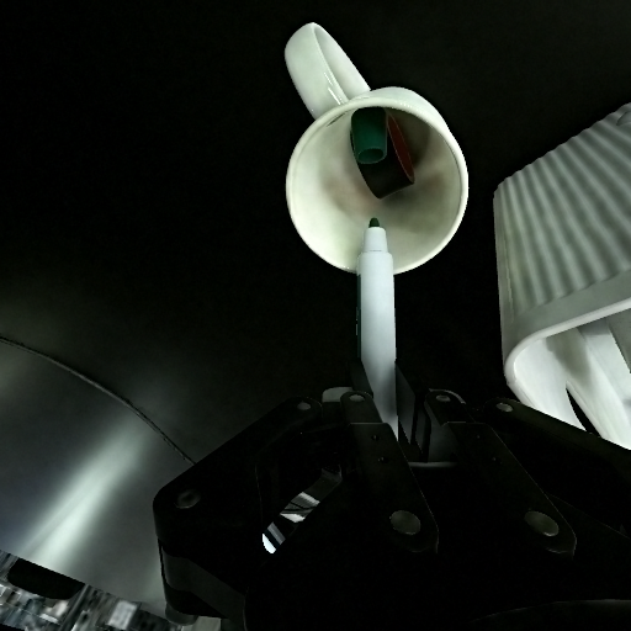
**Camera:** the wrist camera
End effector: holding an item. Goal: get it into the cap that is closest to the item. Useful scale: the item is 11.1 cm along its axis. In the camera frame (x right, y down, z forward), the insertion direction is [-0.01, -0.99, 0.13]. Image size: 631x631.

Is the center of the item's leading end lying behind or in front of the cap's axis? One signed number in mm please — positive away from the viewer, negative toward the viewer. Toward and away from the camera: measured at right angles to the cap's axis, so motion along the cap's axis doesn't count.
-1
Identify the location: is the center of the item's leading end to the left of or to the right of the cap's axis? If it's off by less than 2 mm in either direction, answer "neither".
neither
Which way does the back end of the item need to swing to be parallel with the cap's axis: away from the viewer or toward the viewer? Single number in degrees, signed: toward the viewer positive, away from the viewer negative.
-5
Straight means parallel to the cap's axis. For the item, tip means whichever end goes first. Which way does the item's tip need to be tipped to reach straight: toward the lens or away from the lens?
Toward the lens, by 5°.
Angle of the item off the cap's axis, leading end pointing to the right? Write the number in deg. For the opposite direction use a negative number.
1
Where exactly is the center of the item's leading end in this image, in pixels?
(374, 218)
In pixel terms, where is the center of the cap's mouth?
(370, 156)
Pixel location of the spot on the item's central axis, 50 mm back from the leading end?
(375, 313)
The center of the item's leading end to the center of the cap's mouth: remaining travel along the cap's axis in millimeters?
35 mm
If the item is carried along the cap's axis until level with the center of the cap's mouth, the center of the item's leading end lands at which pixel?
(372, 155)
